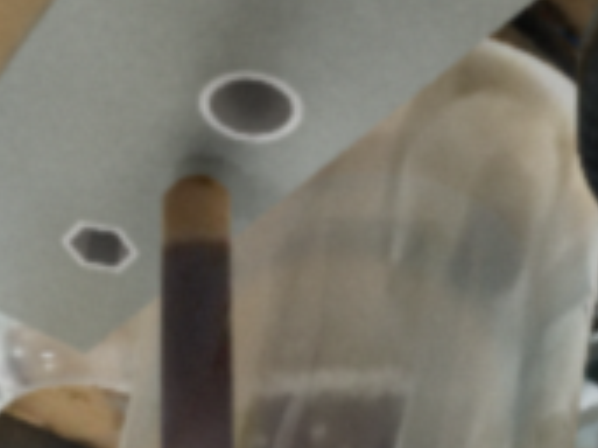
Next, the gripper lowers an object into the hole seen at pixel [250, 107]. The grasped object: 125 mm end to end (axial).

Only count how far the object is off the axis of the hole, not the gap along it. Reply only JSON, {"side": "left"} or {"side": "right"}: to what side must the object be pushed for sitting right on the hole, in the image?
{"side": "right"}
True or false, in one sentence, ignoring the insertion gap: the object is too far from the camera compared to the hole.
True, it is too far from the camera.
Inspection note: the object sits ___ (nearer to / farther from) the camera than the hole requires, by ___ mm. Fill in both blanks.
Farther from, 11 mm
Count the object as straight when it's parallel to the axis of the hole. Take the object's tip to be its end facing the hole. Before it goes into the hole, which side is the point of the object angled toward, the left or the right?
It's angled toward the left.
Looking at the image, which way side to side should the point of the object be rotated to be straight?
Right
